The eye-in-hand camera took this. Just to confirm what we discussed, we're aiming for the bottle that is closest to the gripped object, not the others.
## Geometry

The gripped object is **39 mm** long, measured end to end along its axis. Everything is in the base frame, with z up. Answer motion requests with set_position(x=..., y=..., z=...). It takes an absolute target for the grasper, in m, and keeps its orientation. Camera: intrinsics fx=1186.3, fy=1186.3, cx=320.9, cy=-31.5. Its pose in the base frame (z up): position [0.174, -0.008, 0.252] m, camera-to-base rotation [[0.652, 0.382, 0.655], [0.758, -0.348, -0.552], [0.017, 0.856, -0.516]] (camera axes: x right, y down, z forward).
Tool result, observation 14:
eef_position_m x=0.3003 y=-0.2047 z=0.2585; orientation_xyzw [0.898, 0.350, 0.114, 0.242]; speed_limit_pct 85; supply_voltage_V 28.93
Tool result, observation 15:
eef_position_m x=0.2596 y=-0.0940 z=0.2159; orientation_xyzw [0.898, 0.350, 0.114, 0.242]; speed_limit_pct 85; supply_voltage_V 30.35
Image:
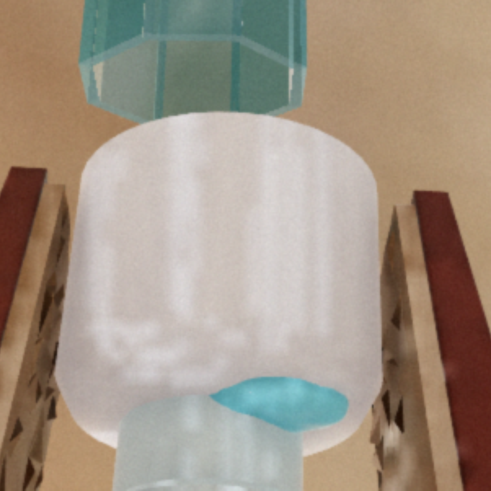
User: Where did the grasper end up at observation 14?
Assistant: x=0.3003 y=-0.2047 z=0.2585

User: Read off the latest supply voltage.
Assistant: 30.35 V
